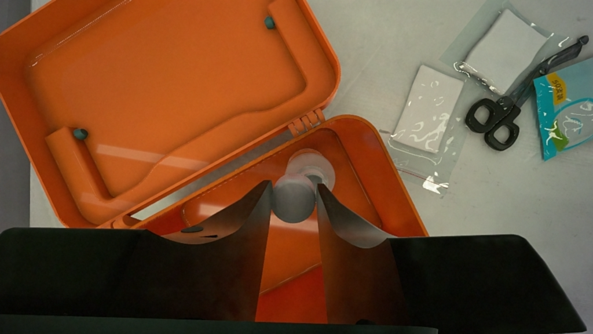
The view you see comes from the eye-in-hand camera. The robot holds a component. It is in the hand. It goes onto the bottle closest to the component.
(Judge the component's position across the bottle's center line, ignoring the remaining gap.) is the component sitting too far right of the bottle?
no
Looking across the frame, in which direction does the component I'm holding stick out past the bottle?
To the left.
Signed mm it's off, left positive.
13.4 mm
